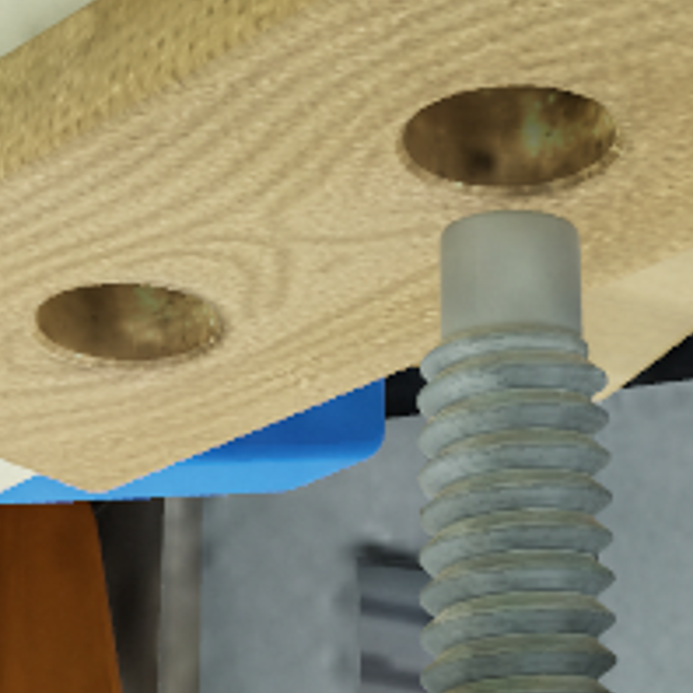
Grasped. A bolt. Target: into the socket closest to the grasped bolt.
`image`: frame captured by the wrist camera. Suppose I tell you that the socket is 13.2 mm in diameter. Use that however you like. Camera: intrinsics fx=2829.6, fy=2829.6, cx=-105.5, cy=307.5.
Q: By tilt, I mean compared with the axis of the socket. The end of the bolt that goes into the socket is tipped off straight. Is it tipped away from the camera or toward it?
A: toward

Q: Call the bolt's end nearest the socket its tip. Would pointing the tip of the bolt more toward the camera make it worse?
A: Yes

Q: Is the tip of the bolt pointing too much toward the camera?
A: Yes

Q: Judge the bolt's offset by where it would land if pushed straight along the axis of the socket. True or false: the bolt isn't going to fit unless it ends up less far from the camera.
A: False
